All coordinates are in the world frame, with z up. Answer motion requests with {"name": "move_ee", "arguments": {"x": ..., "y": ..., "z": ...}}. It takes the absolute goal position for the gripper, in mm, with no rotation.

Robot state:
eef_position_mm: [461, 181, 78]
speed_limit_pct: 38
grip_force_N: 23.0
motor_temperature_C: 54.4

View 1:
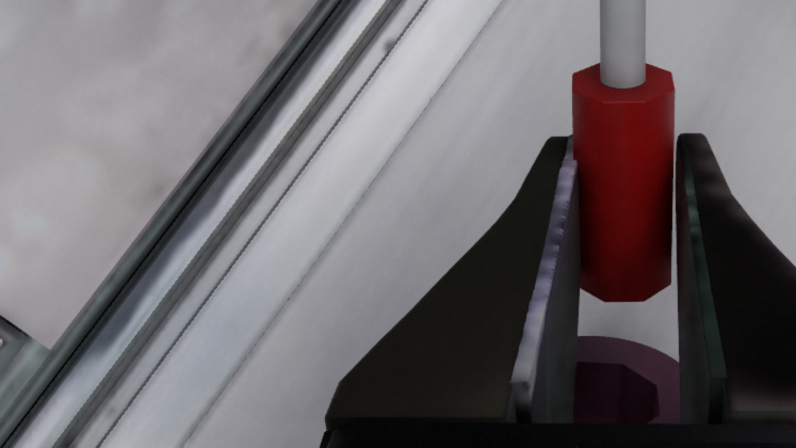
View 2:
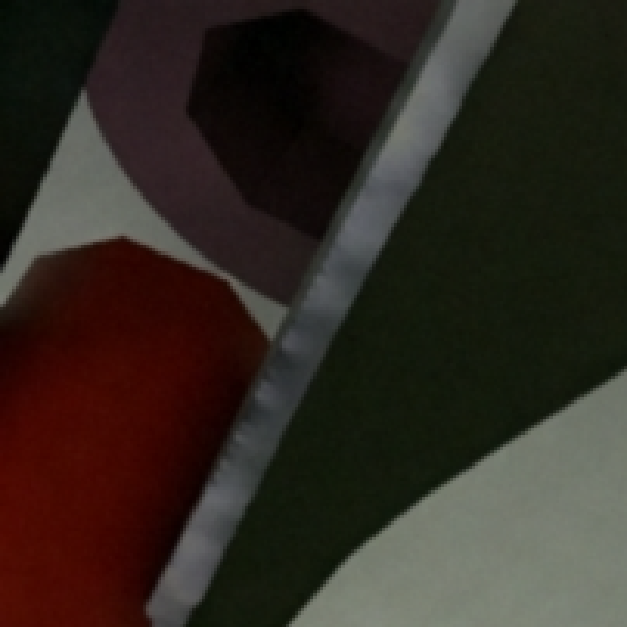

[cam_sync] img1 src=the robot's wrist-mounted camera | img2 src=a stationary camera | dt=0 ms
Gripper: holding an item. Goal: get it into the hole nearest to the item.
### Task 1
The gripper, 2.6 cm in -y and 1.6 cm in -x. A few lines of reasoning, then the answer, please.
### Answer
Now at [461, 181, 78]
Move by [-16, -26, 0]
x: 461 - 16 = 445
y: 181 - 26 = 155
z: 78 + 0 = 78
Answer: {"name": "move_ee", "arguments": {"x": 445, "y": 155, "z": 78}}

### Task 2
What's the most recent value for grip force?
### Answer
23.0 N
